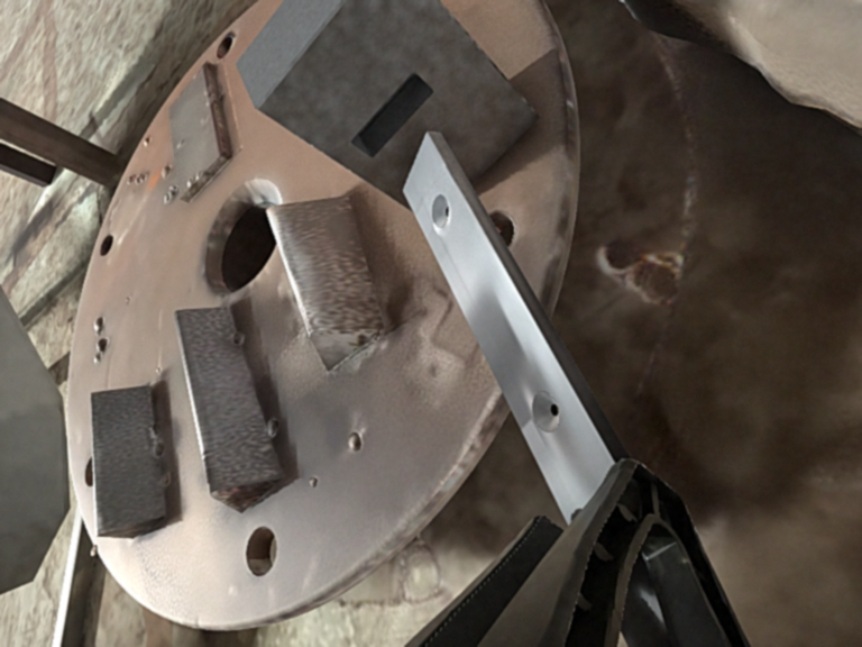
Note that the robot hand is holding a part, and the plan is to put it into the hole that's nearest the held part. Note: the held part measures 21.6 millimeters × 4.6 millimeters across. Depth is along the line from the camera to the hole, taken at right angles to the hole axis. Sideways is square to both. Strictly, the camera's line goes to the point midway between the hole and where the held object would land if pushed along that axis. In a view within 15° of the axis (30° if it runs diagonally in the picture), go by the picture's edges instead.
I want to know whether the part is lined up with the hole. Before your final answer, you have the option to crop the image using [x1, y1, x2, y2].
[260, 0, 630, 370]
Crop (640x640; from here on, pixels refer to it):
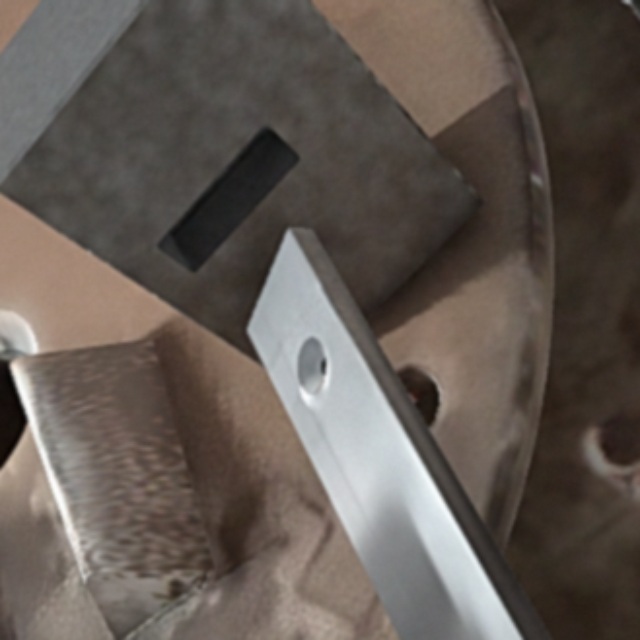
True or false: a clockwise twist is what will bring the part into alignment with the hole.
True
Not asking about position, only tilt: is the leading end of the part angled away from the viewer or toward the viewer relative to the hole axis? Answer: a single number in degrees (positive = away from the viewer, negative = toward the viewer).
-3
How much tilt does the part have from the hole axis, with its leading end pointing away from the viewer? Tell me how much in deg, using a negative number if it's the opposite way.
-3
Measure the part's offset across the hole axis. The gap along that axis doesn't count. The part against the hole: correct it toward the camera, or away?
toward the camera
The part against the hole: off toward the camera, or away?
away
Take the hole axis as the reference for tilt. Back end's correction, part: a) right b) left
a
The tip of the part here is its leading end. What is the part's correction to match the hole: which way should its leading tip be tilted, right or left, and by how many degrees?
Left, 4 degrees
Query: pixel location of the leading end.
[277, 280]
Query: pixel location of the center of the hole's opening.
[228, 202]
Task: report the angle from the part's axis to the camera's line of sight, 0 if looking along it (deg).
46
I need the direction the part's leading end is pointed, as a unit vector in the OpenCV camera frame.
[-0.36, -0.78, 0.51]
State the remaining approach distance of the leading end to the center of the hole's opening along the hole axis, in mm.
12 mm
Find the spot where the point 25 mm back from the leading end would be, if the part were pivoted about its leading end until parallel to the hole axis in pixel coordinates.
[340, 373]
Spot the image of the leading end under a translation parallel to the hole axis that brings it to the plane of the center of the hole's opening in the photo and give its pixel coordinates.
[250, 239]
